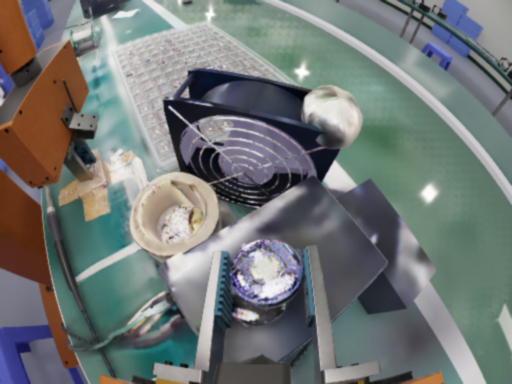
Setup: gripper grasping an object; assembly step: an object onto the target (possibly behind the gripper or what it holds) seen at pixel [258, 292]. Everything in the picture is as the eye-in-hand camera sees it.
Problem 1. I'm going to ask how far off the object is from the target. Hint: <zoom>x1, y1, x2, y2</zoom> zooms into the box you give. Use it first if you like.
<zoom>190, 200, 350, 360</zoom>
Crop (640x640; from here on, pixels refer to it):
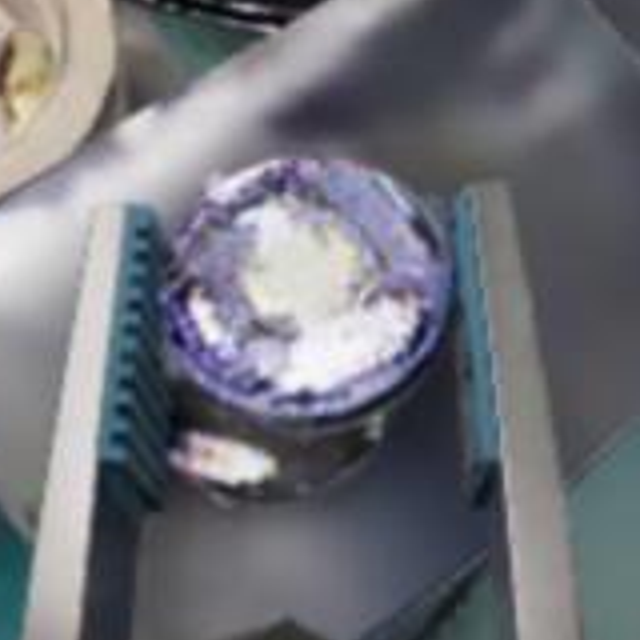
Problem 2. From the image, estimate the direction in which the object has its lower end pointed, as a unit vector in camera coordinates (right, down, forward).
[0.12, 0.65, 0.75]
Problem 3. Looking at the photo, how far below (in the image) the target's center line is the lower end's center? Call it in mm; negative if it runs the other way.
-10
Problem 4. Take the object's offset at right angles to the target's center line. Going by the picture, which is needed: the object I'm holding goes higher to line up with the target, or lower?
lower
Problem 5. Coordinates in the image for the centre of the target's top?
(272, 368)
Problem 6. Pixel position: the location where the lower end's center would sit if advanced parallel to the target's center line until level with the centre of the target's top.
(302, 308)
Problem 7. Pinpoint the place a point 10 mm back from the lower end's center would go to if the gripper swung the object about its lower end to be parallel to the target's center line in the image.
(317, 288)
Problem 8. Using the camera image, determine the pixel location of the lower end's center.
(308, 300)
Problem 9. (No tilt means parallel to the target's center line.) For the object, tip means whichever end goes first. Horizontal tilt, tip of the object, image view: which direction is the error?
Right
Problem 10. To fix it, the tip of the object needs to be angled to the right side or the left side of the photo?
It needs to be angled to the left side.
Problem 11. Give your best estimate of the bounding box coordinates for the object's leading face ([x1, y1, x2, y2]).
[168, 177, 450, 436]
